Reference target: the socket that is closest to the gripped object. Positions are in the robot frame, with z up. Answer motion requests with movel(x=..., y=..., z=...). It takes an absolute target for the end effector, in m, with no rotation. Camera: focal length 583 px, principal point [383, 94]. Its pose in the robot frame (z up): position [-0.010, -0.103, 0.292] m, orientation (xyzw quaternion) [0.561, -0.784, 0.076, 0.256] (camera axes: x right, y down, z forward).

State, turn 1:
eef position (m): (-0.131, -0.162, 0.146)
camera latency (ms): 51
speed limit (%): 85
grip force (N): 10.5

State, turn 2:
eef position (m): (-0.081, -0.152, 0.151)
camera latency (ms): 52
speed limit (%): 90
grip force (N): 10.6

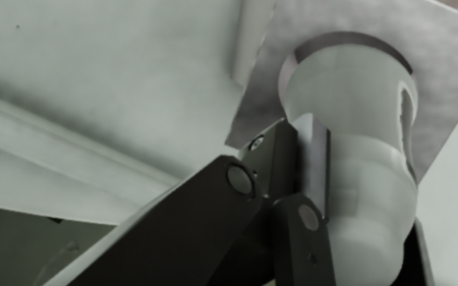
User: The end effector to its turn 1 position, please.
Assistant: movel(x=-0.131, y=-0.162, z=0.146)

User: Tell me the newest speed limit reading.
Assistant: 90%

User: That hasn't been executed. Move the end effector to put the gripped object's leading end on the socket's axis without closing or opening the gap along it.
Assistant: movel(x=-0.081, y=-0.151, z=0.150)
